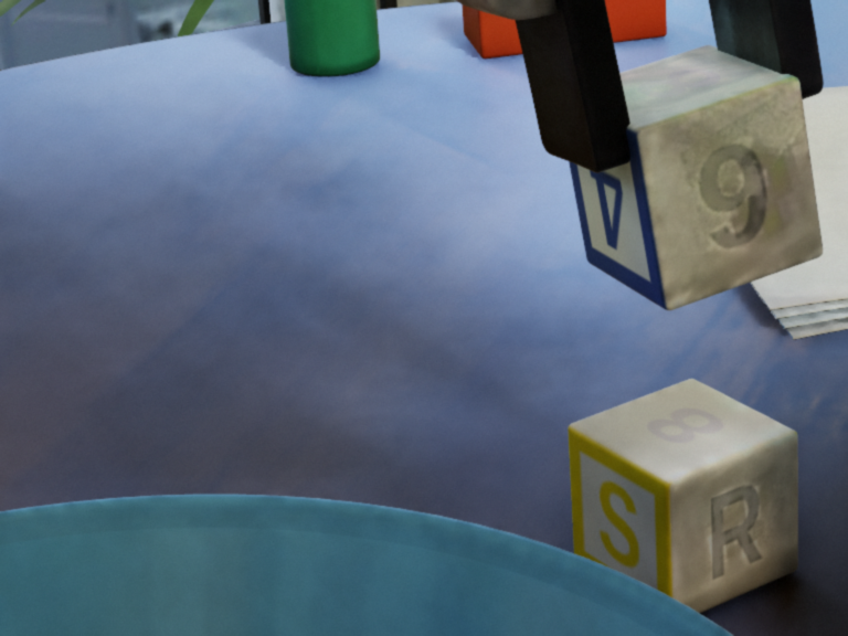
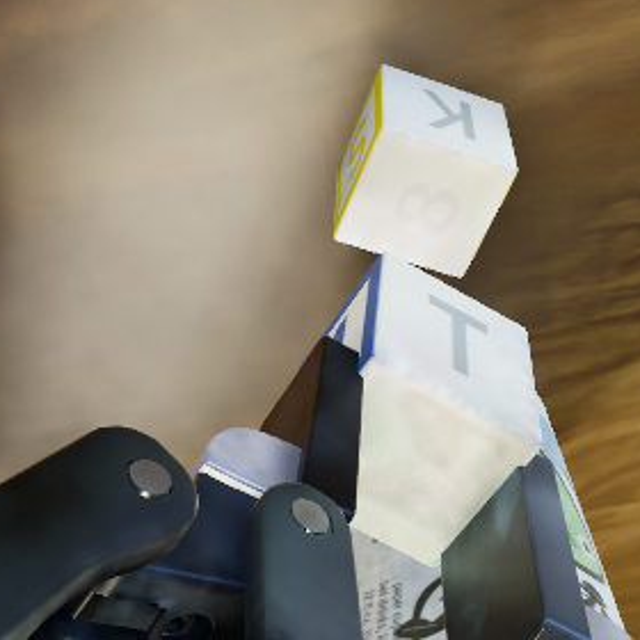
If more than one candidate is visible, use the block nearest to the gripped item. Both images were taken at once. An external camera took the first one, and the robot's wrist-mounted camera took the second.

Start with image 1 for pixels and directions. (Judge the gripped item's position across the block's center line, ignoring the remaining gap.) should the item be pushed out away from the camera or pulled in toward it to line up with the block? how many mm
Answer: pushed out away from the camera, 7 mm

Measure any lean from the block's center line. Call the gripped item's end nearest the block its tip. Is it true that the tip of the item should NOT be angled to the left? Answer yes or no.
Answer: no

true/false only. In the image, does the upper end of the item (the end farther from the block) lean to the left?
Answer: true

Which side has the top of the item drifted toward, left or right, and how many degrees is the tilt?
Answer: Left, 7°

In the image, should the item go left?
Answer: Yes

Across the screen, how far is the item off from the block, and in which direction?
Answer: 4 mm to the right

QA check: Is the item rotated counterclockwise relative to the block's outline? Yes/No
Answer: No

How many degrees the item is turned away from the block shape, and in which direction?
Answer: 10° clockwise

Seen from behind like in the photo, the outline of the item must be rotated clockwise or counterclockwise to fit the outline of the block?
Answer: counterclockwise
